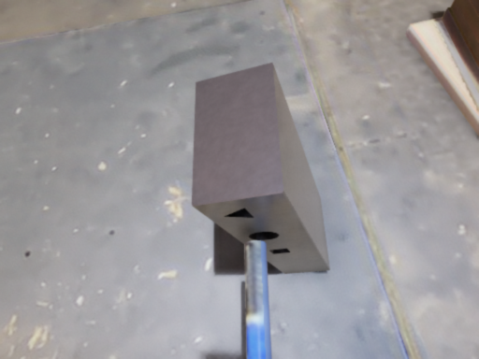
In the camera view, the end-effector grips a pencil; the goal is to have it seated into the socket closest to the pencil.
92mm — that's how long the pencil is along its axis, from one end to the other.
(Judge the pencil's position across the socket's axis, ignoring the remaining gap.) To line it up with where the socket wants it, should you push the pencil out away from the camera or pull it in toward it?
Push out
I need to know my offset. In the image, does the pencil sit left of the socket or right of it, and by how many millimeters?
Left of it, 3.5 mm
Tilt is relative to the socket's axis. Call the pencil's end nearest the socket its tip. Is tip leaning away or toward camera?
away
